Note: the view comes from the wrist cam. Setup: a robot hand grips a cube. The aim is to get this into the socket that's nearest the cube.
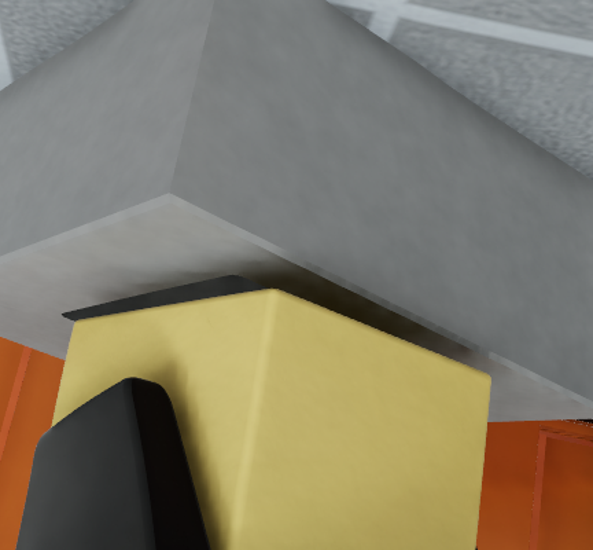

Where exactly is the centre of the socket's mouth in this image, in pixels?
[252, 346]

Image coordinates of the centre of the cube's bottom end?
[274, 345]

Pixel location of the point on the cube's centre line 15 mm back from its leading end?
[256, 474]

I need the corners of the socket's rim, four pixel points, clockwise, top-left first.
[57, 314], [233, 272], [468, 381], [265, 396]

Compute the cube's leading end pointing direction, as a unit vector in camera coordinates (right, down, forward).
[0.17, -0.95, 0.27]

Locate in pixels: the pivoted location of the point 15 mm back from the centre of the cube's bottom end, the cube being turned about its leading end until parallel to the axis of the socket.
[250, 472]

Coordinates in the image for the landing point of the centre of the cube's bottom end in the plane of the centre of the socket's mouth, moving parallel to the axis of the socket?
[281, 310]

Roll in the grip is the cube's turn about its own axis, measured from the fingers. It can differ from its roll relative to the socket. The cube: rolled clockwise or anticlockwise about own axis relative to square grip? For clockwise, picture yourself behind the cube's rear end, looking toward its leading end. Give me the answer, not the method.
clockwise

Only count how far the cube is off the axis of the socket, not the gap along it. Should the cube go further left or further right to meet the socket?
left

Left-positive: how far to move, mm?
2.7 mm

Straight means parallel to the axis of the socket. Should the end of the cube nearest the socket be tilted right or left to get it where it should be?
right

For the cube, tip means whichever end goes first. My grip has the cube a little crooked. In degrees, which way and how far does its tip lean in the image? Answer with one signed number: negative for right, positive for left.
3°

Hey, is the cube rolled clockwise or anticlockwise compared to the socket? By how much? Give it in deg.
clockwise, 3 degrees

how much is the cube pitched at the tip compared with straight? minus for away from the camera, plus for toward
+3°

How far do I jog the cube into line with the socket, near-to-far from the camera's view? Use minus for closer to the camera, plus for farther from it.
+17.9 mm

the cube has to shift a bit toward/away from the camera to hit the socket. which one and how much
away, 17.9 mm
